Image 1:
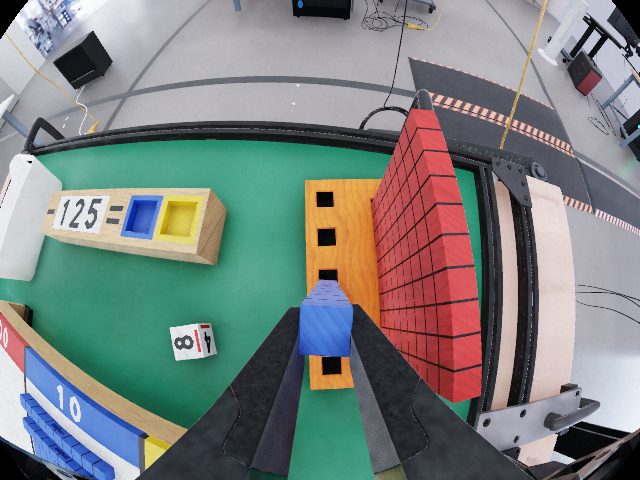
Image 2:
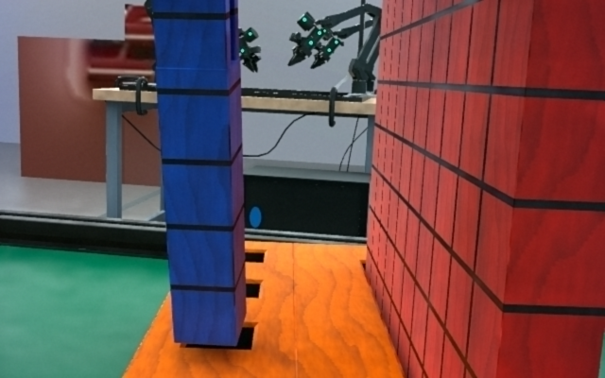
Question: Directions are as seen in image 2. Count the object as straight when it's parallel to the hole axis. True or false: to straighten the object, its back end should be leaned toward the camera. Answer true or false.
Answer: false
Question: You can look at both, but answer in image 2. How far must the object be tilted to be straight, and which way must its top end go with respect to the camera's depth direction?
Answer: 10 degrees, top end away from the camera
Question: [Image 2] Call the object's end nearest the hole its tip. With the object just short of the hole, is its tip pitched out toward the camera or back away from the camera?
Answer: Back away from the camera
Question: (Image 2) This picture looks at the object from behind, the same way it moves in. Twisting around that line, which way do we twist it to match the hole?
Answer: Counterclockwise.
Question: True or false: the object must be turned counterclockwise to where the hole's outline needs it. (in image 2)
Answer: True
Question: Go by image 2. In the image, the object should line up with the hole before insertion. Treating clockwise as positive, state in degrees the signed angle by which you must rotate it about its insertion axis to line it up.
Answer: -5°
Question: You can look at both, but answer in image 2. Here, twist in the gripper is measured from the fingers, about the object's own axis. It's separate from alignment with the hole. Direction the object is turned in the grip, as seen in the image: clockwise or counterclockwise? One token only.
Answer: clockwise
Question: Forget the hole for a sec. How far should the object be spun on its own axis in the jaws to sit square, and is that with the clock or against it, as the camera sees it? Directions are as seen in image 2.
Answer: 6 degrees against the clock
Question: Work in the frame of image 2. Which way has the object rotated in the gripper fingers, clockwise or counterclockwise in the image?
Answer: Clockwise
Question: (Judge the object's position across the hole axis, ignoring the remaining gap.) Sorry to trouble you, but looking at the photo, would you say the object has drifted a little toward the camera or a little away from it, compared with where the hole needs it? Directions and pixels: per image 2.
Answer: toward
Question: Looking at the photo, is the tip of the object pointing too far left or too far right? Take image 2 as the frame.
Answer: It's pointing too far right.
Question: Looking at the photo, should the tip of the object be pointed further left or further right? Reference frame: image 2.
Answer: It should be pointed further left.
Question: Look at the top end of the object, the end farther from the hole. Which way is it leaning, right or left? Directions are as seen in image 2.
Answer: Left
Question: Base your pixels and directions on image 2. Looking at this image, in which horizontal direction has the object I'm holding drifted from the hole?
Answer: To the left.
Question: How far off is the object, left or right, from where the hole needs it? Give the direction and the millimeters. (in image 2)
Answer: 2.3 mm left
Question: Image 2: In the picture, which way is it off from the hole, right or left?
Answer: left
